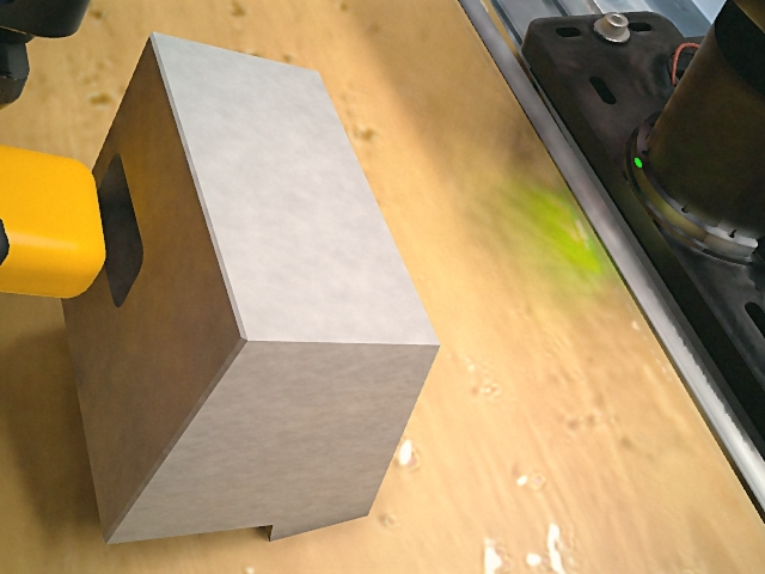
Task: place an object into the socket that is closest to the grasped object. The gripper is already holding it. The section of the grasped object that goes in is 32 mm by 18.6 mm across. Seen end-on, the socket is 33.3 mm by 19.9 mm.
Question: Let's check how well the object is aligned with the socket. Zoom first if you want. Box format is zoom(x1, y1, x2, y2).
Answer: zoom(0, 90, 280, 370)
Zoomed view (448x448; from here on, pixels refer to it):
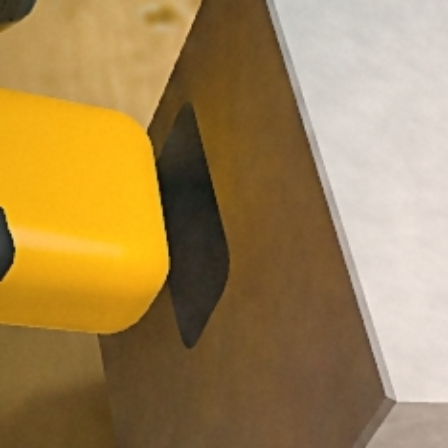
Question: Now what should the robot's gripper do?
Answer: Tilt the object's rear end 3 degrees down in the image, pivoting on its leading end. Twist it 4 degrees counterclockwise, as seen from its rear end. Move the object 0.8 mm up in the image. Then push it straight in.
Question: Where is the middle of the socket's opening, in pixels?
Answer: (187, 224)
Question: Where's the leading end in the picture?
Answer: (149, 226)
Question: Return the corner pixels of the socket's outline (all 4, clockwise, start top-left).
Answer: (188, 88), (234, 271), (185, 364), (146, 184)
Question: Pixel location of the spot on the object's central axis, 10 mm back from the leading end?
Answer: (75, 215)
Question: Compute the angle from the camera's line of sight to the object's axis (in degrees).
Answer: 70 degrees
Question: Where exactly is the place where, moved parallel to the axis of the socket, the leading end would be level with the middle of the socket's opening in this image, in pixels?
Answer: (187, 230)
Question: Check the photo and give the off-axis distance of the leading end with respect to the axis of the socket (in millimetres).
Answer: 0.9 mm
